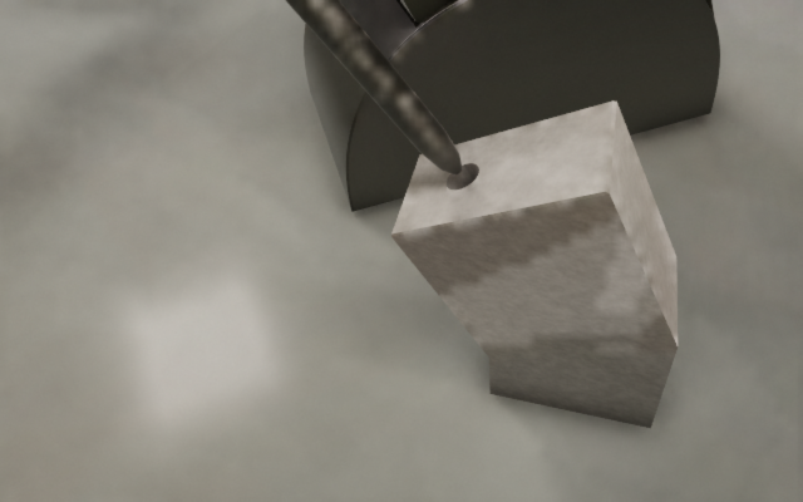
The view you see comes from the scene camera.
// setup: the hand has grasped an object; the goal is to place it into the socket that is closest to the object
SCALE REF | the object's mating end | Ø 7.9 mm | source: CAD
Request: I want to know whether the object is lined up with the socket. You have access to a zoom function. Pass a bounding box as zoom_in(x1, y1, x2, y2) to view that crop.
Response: zoom_in(350, 50, 490, 190)
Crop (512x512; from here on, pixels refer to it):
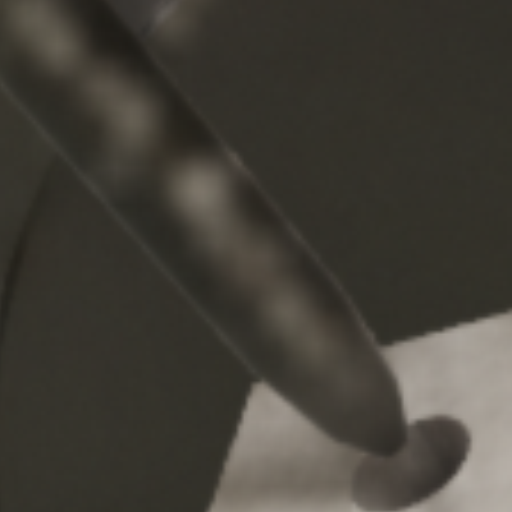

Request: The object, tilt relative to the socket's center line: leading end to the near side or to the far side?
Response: near side

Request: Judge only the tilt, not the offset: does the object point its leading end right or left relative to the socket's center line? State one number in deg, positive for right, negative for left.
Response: 7

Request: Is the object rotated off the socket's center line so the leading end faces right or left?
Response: right
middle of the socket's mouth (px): (409, 464)
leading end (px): (397, 449)
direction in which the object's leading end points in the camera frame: [0.62, 0.61, 0.48]
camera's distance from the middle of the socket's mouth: 14.7 cm
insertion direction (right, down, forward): [0.51, 0.63, 0.59]
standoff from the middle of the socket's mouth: 1.4 mm
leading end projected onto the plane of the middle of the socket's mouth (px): (407, 464)
